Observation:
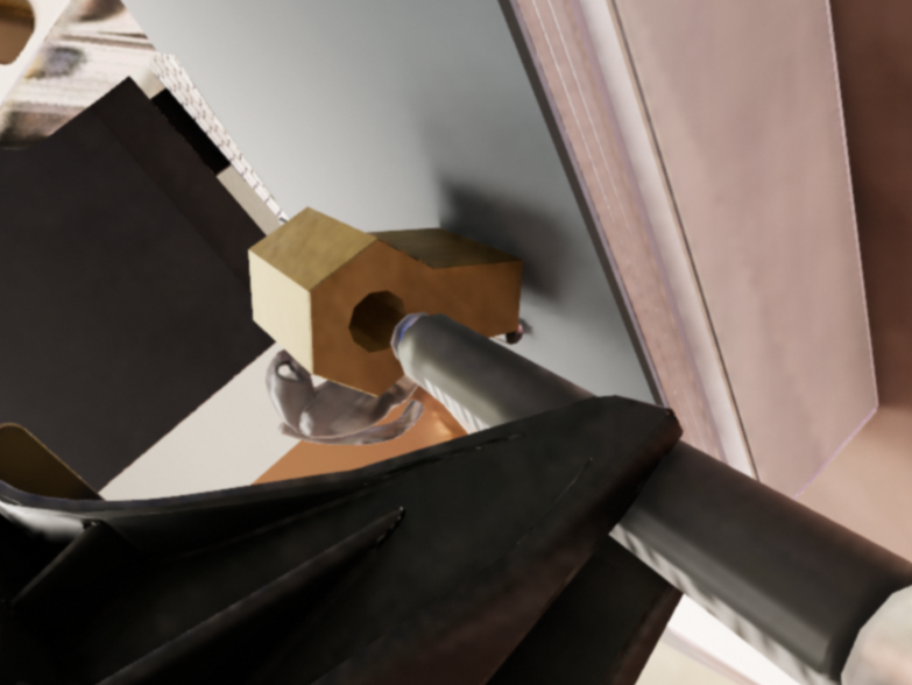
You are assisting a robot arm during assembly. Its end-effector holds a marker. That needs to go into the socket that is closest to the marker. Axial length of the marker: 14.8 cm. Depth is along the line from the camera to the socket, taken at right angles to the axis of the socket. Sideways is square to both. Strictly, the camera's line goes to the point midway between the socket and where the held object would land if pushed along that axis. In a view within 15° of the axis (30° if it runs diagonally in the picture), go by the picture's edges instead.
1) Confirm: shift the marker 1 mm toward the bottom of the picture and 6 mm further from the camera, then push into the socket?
Not yet. Tilt the marker's rear end 9° further from the camera, pivoting on its leading end. Then make that move, and push it straight in.
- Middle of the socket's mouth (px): [378, 321]
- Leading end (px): [414, 337]
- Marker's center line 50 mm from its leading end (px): [540, 419]
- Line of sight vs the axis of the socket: 34°
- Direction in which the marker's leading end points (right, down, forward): [-0.40, -0.27, 0.88]
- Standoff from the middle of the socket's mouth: 24 mm
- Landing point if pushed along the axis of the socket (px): [365, 306]
